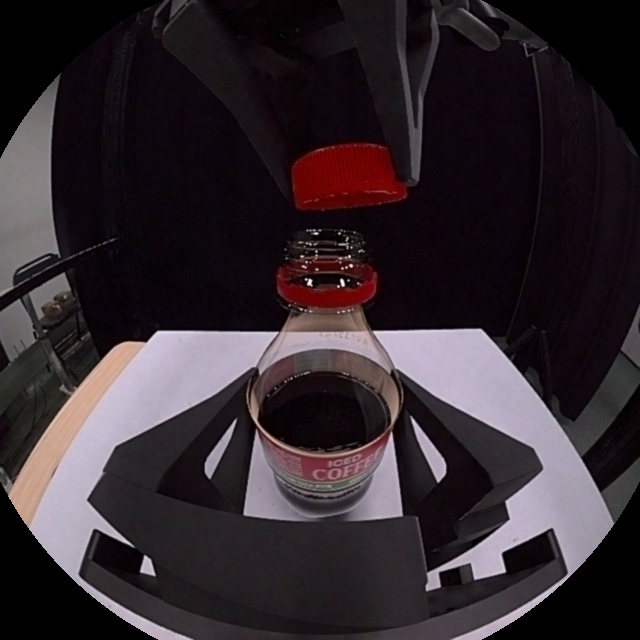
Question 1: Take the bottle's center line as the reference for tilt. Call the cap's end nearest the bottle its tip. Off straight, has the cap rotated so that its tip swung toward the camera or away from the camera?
Toward the camera

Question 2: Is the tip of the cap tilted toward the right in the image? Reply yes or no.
yes

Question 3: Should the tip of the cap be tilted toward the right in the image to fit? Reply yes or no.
no

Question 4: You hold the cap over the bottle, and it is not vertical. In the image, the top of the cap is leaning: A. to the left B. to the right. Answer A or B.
A

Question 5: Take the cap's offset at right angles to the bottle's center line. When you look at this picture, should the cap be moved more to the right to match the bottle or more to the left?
left

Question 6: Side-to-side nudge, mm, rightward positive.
-6.6 mm

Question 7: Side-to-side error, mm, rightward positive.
6.6 mm
